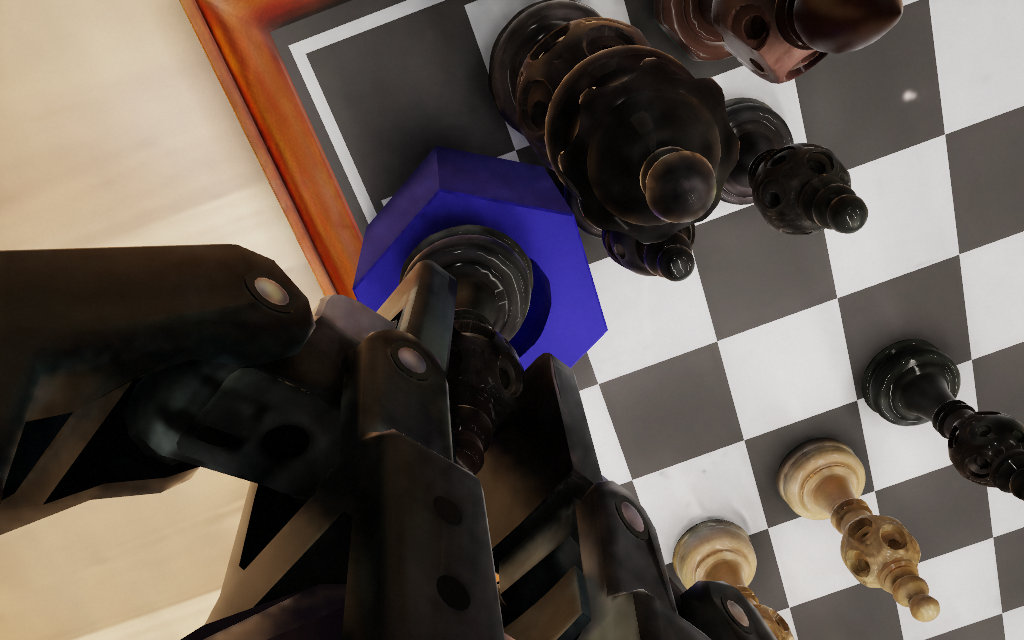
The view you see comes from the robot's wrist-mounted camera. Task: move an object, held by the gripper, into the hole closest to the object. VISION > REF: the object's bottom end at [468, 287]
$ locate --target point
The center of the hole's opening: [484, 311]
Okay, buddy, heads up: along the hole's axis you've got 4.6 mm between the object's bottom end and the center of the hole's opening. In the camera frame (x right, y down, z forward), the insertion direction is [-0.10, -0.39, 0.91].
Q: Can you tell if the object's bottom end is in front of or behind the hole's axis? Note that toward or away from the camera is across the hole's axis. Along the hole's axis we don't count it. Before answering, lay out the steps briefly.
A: Leading end at [468, 287], hole at [484, 311]
Gap along the axis ≈ 4.6 mm
Pushed straight in, it lands at [467, 280]
Its miss has a component of 33.0 px toward the viewer
Scale that way ≈ 4.04 px/mm
Offset = 33.0 / 4.04 = 8.2 mm
So: In front

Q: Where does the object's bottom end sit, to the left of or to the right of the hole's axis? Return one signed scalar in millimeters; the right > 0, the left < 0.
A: -2.7

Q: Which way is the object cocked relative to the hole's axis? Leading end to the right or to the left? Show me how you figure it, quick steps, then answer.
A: Leading end at [468, 287]
50 mm back along its center line: [463, 400]
If it were straight, that would be at [484, 396]
The difference has a component of 21.4 px to the left
At about 6.07 px/mm, that's 21.4 / 6.07 = 3.5 mm
Its tail end leans asin(3.5 / 50) = 4° that way, so its leading end points to the right
So: Right

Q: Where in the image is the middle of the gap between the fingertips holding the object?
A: [468, 353]

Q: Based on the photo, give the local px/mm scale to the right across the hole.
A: 4.3

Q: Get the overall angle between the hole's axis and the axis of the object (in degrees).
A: 4
